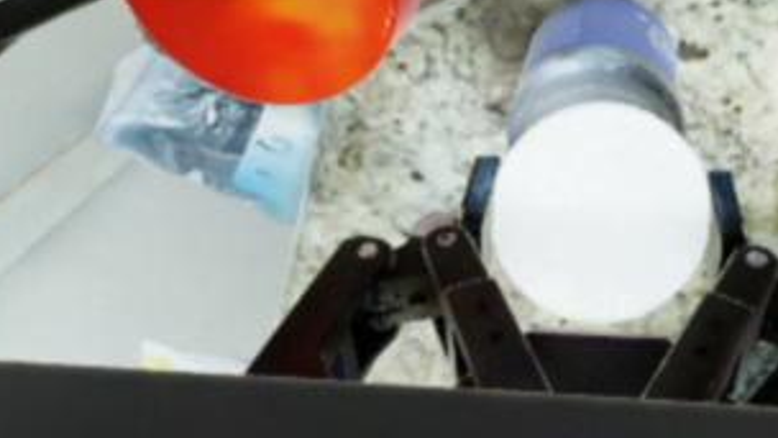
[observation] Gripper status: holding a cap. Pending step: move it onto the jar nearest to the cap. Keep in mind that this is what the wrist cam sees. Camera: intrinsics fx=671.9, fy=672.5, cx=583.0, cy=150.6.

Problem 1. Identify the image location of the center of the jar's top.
[592, 162]
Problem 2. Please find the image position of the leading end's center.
[600, 208]
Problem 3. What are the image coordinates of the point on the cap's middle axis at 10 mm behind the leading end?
[600, 214]
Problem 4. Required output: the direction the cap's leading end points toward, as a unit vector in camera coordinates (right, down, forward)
[0.02, -0.10, 0.99]
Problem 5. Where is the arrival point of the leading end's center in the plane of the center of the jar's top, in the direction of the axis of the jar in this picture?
[602, 163]
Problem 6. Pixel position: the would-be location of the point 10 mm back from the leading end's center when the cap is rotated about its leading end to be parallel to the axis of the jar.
[599, 228]
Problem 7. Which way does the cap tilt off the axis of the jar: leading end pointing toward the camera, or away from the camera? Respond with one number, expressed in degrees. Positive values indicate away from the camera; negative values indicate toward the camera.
27
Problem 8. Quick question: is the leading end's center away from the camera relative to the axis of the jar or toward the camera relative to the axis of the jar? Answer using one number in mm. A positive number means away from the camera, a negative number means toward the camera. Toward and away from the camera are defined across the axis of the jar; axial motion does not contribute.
0.3
